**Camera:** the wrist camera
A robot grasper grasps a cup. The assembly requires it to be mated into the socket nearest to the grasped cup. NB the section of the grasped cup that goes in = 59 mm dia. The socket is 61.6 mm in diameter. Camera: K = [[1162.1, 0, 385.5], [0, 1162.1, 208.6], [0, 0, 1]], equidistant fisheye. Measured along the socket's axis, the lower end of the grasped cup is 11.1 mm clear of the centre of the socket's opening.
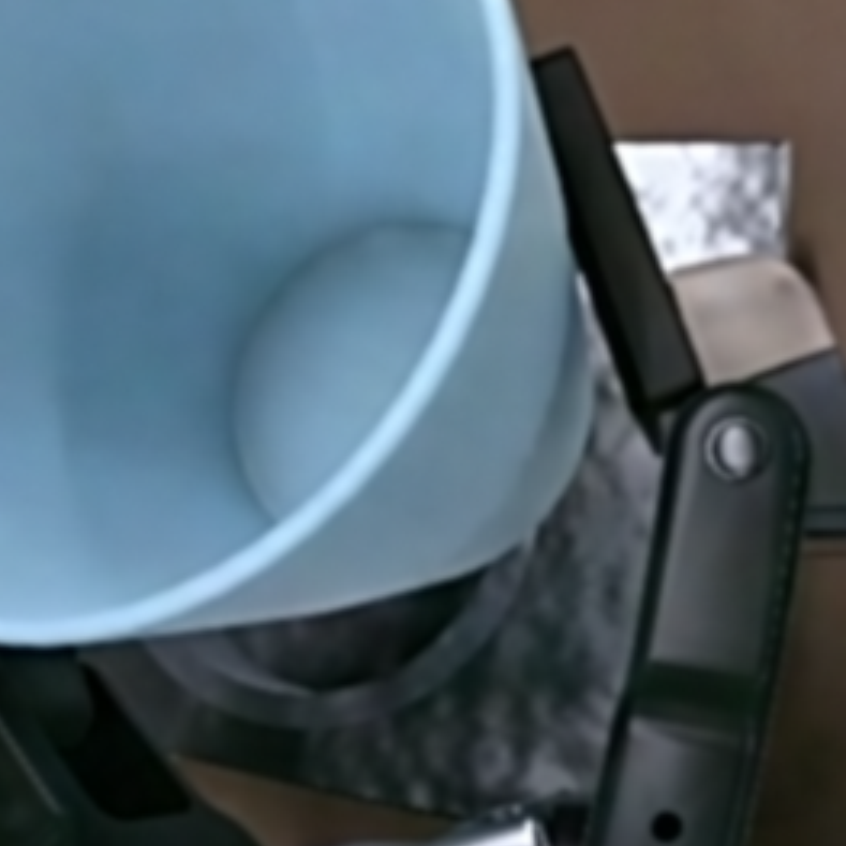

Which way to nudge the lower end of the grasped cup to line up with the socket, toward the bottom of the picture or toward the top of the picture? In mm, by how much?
Down, 10.6 mm
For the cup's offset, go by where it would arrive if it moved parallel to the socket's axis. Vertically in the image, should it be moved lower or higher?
Lower
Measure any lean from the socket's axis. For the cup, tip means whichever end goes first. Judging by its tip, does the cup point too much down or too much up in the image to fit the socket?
up
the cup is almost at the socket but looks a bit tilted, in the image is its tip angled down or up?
its tip is angled up.
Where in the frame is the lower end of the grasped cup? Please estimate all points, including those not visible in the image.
[404, 397]
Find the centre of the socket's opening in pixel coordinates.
[306, 494]
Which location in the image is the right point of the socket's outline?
[503, 480]
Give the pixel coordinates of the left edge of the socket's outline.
[132, 503]
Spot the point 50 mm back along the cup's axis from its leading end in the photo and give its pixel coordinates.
[246, 294]
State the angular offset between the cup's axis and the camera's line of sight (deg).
23 degrees
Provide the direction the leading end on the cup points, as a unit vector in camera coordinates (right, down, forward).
[0.34, 0.35, 0.87]
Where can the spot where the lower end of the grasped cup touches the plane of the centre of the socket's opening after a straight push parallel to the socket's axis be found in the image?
[428, 416]
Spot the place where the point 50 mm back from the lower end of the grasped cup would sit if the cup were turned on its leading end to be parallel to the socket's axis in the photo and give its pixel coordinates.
[247, 268]
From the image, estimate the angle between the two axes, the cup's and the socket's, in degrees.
3 degrees
